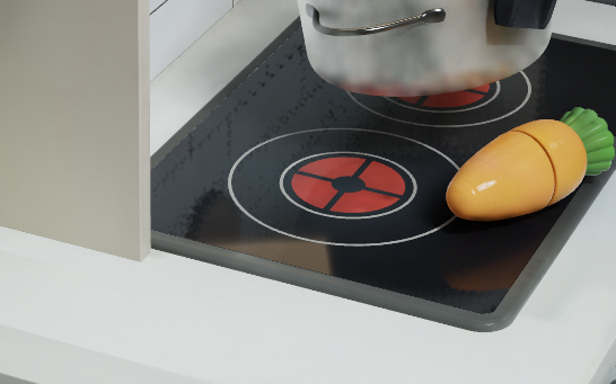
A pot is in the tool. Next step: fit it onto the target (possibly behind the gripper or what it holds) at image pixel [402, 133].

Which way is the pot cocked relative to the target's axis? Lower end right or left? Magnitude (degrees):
Right, 9 degrees
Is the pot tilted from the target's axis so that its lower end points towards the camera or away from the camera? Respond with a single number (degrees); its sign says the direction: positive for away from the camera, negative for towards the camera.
-8
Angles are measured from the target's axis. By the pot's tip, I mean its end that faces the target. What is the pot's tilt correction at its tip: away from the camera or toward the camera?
The tip needs 8° away from the camera.
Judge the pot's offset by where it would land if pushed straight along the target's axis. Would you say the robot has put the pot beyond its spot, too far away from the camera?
No
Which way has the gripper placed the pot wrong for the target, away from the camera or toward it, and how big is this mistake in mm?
Toward the camera, 6.6 mm.
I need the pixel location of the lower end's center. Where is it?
[431, 63]
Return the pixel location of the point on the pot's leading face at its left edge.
[324, 73]
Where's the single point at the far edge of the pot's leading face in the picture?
[435, 31]
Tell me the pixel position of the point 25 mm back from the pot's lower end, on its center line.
[425, 10]
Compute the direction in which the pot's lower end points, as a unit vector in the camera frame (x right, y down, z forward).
[0.14, 0.92, 0.38]
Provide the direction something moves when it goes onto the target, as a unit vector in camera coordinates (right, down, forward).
[-0.01, 0.85, 0.52]
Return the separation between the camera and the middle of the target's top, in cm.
104.9 cm
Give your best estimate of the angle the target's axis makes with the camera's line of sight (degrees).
62 degrees
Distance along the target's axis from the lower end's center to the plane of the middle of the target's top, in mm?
40.3 mm
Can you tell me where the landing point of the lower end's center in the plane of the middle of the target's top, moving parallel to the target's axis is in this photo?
[425, 141]
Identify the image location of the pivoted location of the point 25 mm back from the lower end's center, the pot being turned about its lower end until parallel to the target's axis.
[434, 13]
